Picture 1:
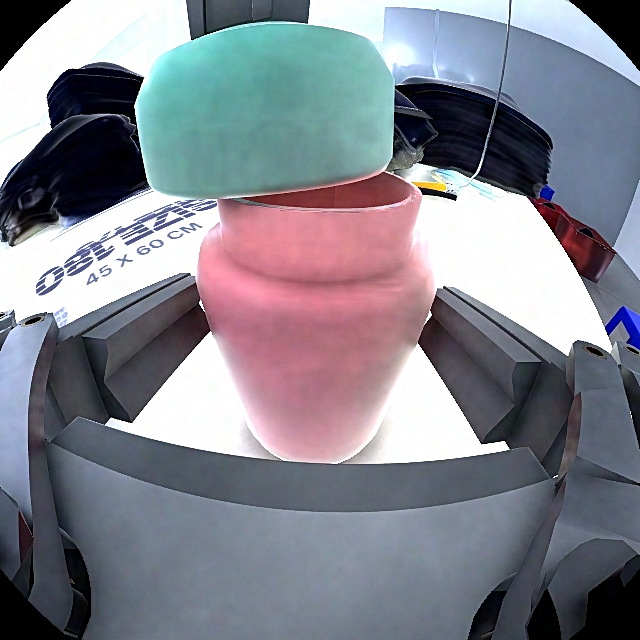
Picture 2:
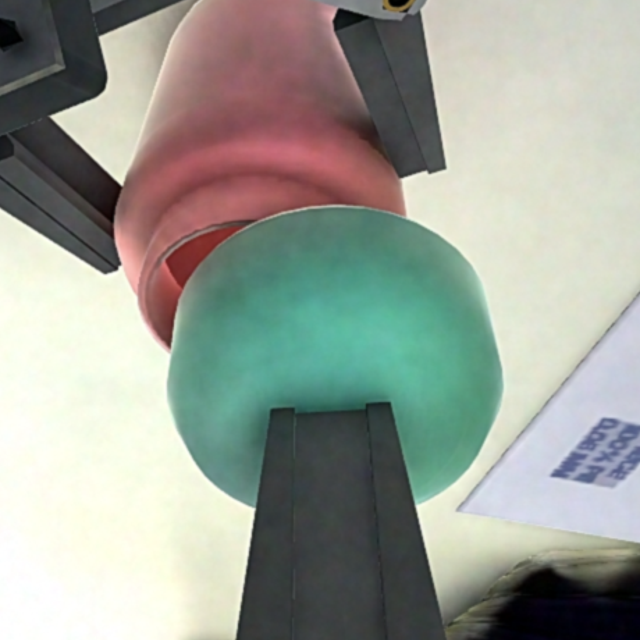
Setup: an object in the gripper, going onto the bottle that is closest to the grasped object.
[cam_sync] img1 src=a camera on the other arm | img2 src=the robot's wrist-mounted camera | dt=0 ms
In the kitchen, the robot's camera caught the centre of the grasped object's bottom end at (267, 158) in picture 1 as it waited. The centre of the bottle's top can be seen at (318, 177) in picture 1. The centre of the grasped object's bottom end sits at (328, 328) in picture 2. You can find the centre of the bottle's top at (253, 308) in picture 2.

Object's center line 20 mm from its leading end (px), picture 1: (262, 96)
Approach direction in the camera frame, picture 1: [-0.03, 0.73, 0.68]
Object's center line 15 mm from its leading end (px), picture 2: (330, 371)
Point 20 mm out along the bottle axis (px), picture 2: (248, 368)
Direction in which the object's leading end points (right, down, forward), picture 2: [0.05, -0.67, 0.74]
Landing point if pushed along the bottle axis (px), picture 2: (328, 317)
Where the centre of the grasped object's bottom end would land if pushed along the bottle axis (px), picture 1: (267, 170)
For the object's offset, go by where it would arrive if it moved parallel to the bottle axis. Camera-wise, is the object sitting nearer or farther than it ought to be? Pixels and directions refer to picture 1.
farther
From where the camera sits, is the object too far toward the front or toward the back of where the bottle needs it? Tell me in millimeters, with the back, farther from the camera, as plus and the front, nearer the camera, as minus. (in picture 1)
+11.1 mm
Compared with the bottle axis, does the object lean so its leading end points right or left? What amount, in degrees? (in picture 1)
3 deg right
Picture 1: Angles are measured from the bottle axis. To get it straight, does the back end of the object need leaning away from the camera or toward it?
Away from the camera
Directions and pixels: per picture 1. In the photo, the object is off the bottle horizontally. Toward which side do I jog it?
The right side
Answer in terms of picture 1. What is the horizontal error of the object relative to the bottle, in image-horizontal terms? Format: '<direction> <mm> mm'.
left 14.9 mm
